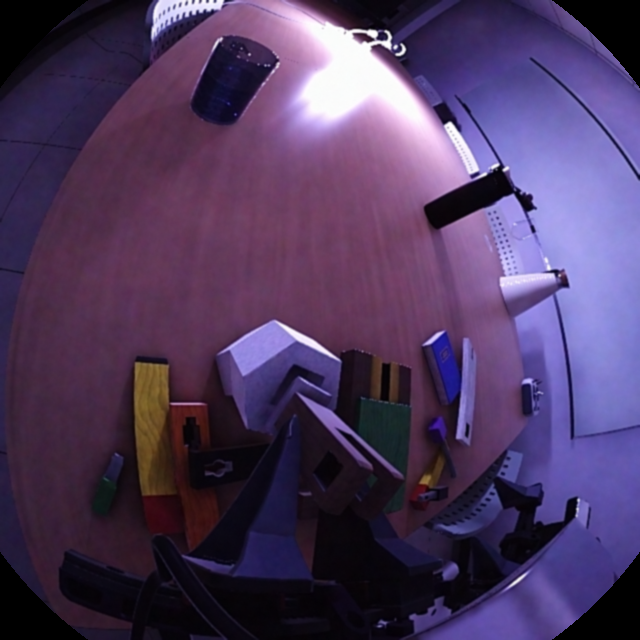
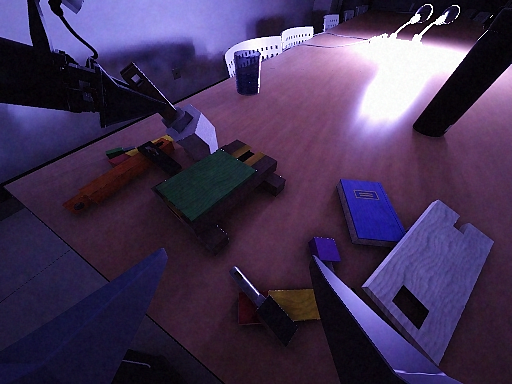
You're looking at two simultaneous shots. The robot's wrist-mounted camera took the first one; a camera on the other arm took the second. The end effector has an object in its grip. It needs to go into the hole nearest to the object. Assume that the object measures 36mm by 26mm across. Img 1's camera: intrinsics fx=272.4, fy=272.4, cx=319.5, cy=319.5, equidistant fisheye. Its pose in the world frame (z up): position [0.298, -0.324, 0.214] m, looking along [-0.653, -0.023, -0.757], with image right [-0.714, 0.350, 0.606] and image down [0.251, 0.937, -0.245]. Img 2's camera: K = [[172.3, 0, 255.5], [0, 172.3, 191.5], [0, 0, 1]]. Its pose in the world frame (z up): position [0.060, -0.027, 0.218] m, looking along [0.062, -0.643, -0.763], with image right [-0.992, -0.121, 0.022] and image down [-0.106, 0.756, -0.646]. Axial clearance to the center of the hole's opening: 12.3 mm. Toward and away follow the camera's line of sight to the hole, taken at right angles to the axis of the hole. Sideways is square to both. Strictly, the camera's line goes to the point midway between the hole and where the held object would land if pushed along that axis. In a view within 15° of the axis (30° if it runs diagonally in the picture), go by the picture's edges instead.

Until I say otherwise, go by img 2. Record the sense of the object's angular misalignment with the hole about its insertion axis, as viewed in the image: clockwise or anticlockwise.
clockwise
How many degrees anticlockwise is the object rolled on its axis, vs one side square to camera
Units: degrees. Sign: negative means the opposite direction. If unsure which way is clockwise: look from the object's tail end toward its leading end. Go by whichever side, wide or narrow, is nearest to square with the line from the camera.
-3
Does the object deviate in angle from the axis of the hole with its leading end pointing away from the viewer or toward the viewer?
toward
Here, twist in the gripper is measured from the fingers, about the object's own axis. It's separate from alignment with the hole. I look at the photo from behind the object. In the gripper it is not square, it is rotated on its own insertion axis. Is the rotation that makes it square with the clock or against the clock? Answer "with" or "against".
against
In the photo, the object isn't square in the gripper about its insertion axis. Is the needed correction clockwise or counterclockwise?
Counterclockwise
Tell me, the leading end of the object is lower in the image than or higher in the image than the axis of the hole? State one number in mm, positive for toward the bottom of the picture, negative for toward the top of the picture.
3.7
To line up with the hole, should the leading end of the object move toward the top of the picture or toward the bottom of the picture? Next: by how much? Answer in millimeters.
3.7 mm up
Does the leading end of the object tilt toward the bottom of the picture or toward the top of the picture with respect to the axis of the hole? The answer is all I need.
down
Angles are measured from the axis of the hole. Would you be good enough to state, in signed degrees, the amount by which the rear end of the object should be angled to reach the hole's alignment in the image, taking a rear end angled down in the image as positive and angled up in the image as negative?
+6°
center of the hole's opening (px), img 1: (295, 395)
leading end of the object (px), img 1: (297, 410)
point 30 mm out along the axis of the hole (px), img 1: (317, 423)
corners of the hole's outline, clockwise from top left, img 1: (292, 363), (326, 377), (297, 423), (263, 414)
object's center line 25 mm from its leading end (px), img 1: (312, 429)
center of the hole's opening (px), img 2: (182, 122)
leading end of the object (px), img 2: (175, 118)
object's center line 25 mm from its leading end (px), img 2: (162, 105)
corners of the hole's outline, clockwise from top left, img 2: (185, 110), (194, 117), (179, 134), (171, 127)
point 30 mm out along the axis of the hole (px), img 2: (168, 110)
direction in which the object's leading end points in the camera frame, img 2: [0.37, 0.43, 0.82]
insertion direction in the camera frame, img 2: [0.31, 0.24, 0.92]
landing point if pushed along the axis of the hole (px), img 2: (180, 123)
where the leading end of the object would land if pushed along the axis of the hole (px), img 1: (289, 399)
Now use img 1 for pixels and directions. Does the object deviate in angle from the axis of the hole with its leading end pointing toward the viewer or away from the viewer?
away
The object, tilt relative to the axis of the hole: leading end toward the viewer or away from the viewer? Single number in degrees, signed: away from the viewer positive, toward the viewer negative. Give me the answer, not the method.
13
